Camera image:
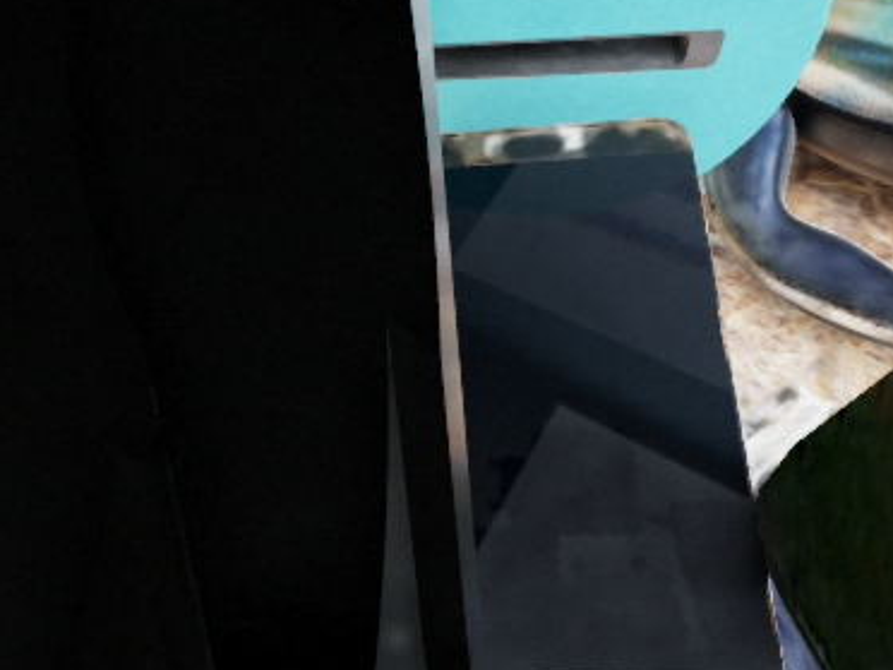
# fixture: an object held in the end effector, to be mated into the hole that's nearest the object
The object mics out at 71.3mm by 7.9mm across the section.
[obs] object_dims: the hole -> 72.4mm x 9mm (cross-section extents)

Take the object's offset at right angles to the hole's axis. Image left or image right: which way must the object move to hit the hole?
Image right

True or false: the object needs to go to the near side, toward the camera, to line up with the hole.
True

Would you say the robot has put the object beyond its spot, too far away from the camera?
Yes

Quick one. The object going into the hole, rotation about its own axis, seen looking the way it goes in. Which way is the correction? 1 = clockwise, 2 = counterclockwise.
1

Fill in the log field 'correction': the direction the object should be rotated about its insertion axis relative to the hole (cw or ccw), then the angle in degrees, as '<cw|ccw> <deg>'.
cw 2
